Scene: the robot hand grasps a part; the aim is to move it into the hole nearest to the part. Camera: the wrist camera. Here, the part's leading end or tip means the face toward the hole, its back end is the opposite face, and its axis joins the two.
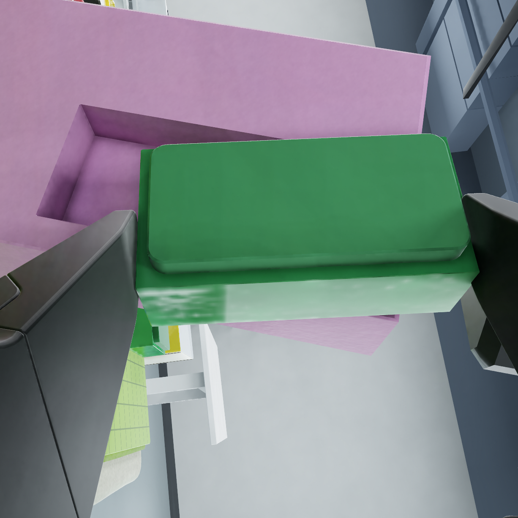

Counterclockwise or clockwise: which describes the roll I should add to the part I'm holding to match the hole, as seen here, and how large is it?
Clockwise, 15°.

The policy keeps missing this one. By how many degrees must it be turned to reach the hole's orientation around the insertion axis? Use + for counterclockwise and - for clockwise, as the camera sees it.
-15°

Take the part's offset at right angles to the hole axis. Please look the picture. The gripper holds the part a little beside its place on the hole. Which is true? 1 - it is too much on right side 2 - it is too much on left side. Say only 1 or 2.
1

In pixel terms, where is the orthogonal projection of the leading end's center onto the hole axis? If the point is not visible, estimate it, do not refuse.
[182, 172]

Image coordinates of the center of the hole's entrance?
[184, 180]

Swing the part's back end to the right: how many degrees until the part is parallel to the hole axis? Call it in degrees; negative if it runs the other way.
-1

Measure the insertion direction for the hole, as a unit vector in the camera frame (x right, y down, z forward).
[0.02, 0.38, 0.93]

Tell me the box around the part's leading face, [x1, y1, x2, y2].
[150, 188, 450, 327]

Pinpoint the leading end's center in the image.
[294, 253]

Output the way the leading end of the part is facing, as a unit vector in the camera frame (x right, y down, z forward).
[0.00, 0.47, 0.89]

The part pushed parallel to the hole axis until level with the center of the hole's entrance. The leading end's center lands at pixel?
[293, 259]

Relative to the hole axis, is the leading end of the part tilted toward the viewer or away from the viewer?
Toward

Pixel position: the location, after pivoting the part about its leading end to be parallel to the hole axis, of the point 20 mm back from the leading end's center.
[300, 213]

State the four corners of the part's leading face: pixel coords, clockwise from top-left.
[154, 200], [421, 188], [450, 311], [150, 327]

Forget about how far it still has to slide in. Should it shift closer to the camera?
No

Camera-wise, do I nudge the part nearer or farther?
farther

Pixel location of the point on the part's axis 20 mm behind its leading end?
[302, 204]

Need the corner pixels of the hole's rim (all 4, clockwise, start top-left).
[79, 104], [326, 146], [303, 267], [35, 215]
